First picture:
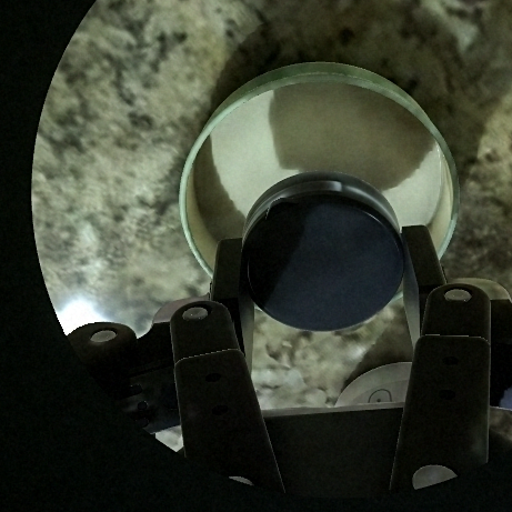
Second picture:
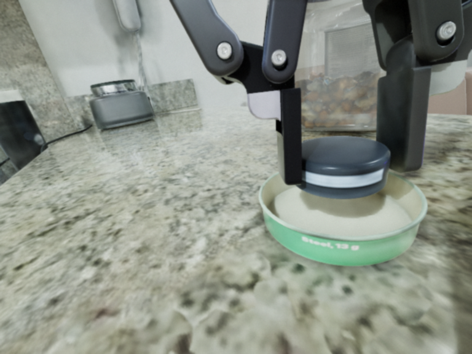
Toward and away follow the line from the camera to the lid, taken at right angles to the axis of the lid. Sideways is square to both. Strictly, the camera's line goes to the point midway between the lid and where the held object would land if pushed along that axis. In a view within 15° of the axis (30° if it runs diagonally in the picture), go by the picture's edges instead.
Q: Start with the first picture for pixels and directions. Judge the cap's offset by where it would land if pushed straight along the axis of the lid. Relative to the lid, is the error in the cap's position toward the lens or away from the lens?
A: Away from the lens
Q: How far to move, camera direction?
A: 3.8 mm toward the camera.
